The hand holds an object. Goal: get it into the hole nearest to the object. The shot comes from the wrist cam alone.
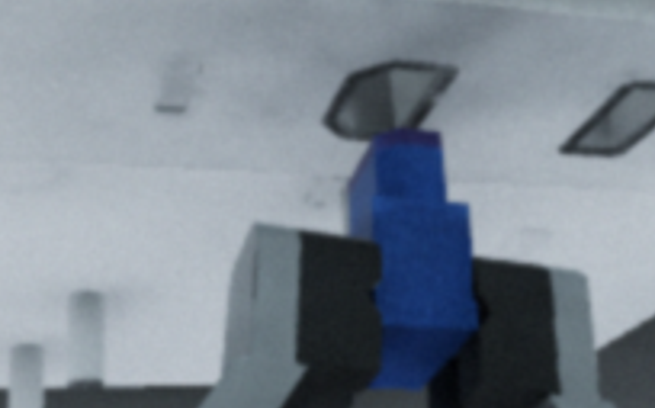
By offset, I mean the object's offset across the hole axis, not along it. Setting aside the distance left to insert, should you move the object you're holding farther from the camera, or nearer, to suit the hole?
Farther

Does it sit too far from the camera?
No.

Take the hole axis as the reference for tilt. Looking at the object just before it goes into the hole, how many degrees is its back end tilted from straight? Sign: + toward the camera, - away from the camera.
+6°

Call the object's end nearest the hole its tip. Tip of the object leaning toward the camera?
No

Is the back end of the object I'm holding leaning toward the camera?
Yes.
